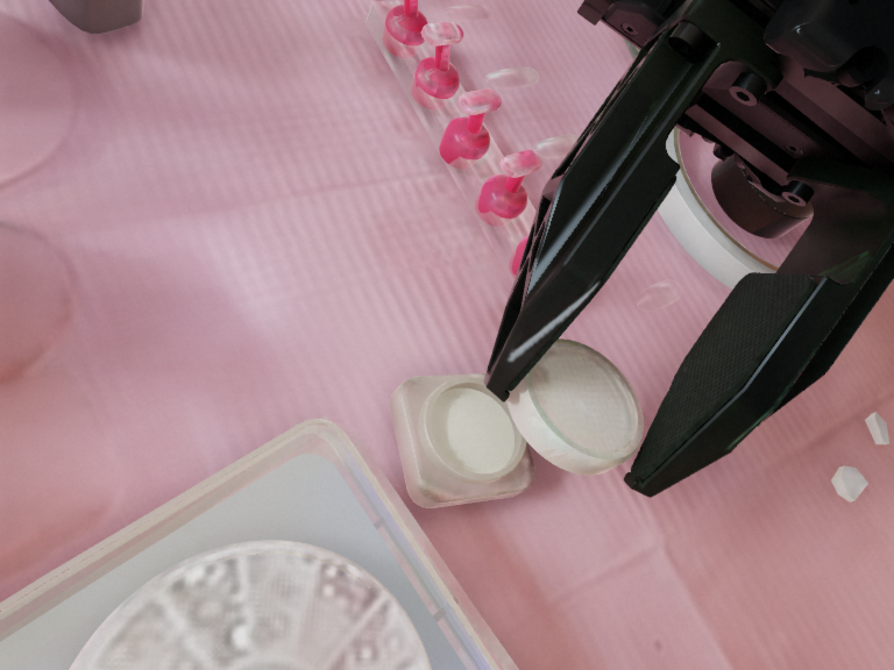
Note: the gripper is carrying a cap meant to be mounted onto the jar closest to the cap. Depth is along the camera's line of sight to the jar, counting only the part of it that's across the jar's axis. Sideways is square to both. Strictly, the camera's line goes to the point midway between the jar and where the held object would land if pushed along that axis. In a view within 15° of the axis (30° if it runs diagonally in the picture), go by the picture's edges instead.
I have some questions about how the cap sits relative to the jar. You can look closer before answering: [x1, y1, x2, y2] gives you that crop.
[370, 230, 710, 570]
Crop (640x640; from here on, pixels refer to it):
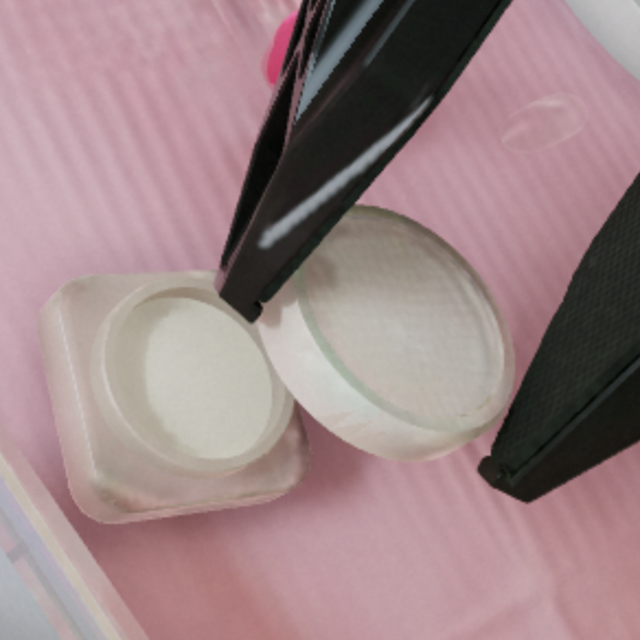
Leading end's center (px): (371, 339)
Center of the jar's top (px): (201, 371)
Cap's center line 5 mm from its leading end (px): (397, 318)
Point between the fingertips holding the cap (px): (356, 397)
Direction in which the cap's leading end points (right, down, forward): [-0.45, 0.54, 0.71]
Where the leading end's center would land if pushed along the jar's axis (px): (297, 386)
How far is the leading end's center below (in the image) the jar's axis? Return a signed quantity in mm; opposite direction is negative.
8.2
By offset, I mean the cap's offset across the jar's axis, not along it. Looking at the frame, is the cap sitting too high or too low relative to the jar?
Too low
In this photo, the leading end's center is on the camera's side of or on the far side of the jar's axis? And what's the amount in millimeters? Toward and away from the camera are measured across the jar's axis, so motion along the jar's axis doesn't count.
Far side, 10.3 mm
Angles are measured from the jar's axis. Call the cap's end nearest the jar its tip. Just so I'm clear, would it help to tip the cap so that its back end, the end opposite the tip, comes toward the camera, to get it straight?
Yes
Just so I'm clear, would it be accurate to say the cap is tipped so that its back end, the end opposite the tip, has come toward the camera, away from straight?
No
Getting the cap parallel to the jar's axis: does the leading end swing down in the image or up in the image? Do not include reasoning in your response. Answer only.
Up
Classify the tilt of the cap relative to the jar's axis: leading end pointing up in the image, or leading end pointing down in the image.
Down
